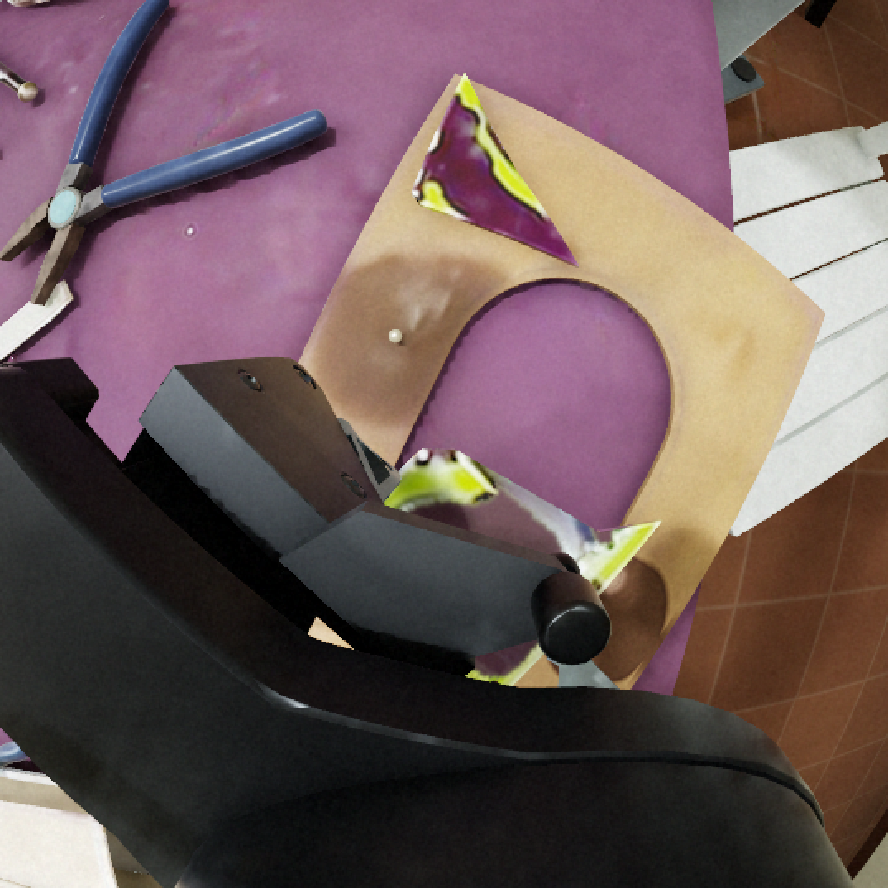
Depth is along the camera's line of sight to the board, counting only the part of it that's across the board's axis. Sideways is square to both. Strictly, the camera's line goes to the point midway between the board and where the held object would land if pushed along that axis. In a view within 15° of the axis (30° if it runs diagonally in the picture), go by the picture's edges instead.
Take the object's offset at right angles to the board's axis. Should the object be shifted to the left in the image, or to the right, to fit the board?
It should be shifted to the right.

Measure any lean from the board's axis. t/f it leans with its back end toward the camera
true

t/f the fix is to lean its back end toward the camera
false

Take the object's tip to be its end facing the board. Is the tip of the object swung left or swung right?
It's swung left.

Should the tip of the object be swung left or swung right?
It should be swung right.

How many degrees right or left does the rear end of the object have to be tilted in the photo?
8° left.

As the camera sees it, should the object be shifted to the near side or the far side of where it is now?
the near side

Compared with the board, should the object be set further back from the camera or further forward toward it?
Further forward

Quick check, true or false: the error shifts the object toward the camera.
False
